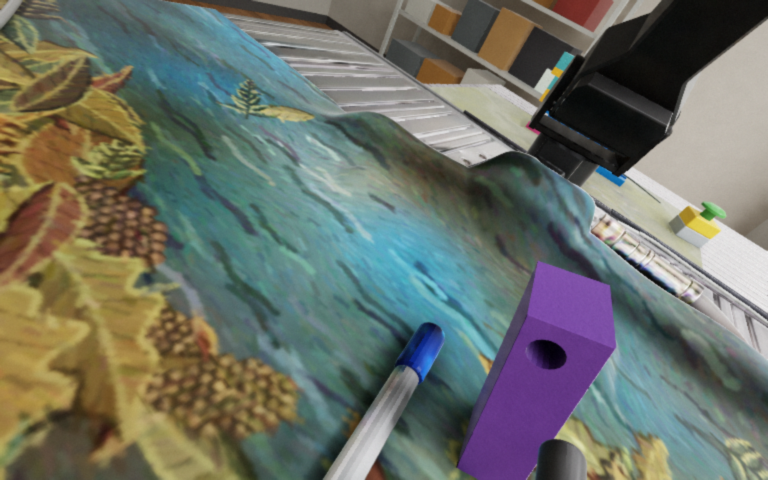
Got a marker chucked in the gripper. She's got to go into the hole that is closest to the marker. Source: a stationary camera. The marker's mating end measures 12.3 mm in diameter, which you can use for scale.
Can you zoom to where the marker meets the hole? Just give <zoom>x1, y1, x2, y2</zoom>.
<zoom>460, 270, 670, 480</zoom>
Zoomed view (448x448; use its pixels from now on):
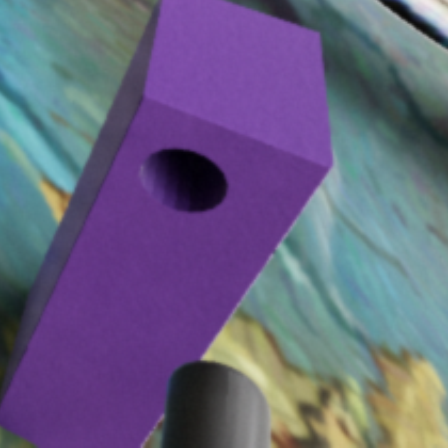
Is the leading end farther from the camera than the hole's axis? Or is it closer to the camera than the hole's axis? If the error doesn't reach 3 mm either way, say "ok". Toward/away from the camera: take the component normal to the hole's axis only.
Farther
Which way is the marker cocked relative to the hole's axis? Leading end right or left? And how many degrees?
0°
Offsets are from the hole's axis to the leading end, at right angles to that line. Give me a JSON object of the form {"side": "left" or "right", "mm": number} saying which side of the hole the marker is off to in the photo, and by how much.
{"side": "right", "mm": 7}
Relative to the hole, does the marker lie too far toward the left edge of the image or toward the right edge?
It lies too far toward the right edge.
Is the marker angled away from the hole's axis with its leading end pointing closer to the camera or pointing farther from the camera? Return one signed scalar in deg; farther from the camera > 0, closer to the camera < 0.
1
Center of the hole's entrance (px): (182, 180)
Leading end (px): (218, 386)
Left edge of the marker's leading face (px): (169, 372)
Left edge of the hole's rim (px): (139, 172)
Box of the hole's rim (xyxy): [140, 148, 227, 212]
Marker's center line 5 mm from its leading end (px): (216, 421)
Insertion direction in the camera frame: [0.42, -0.44, 0.79]
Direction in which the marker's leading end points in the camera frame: [0.42, -0.42, 0.80]
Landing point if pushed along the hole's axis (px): (227, 208)
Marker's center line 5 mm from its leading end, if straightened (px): (216, 421)
